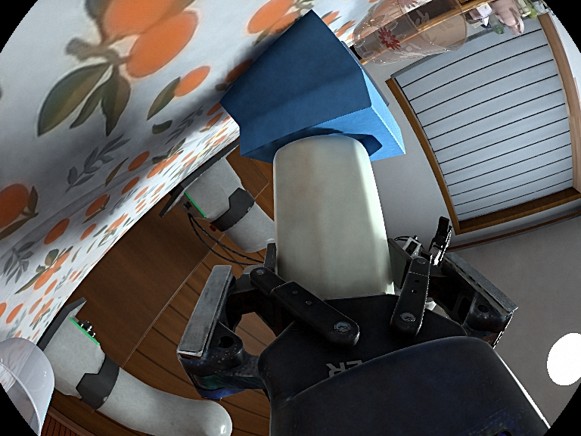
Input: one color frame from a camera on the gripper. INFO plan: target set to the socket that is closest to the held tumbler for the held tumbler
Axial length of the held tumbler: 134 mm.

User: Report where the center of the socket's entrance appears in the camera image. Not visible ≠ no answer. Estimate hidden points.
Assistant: (336, 152)

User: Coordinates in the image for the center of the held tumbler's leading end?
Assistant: (318, 151)

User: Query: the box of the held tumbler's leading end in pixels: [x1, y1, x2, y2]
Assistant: [274, 133, 362, 165]

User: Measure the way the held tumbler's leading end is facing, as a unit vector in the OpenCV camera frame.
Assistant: [-0.10, -0.99, 0.07]

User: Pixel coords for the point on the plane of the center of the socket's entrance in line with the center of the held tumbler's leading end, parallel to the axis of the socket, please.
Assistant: (318, 148)

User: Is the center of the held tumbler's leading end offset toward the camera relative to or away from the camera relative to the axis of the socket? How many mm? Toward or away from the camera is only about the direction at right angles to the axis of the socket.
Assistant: Hard to tell from this view: probably between 15.0 mm toward and 5.0 mm toward. I'd look again from closer, or from another side.

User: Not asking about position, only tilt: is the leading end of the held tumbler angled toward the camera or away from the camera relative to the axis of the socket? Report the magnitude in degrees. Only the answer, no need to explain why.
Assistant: 0°
